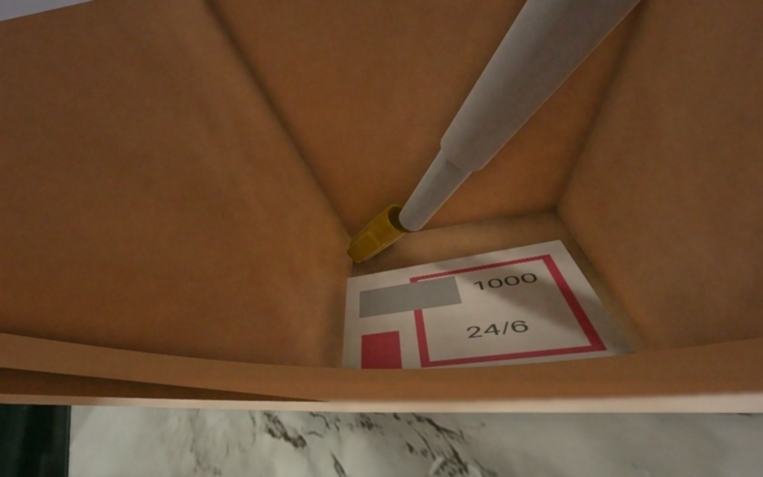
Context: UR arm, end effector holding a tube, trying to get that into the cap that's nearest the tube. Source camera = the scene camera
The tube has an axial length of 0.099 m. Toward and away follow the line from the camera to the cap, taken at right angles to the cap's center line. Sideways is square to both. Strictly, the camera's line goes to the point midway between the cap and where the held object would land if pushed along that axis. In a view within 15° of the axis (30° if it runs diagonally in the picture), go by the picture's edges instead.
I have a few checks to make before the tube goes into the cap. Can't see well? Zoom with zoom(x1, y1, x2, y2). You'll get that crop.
zoom(360, 120, 540, 300)
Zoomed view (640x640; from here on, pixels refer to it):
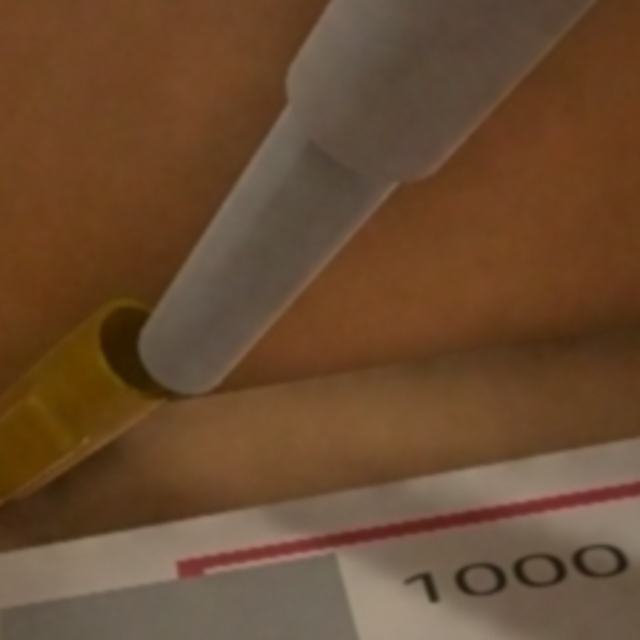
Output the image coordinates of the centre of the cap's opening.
x=140, y=348
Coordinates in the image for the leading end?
x=182, y=353
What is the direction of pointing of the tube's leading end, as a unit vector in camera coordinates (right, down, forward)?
[-0.27, 0.43, 0.86]
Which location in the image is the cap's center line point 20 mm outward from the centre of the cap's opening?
x=303, y=219
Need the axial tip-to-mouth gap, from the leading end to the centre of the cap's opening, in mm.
4.9 mm
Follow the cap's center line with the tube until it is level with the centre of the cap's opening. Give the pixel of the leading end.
x=148, y=377
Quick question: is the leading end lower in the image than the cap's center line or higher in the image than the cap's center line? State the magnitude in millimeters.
Lower, 2.4 mm
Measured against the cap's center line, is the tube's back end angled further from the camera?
No
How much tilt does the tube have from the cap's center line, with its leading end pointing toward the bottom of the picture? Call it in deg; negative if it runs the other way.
10
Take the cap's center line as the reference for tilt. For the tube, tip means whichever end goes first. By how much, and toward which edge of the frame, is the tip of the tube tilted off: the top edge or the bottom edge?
10° toward the bottom edge
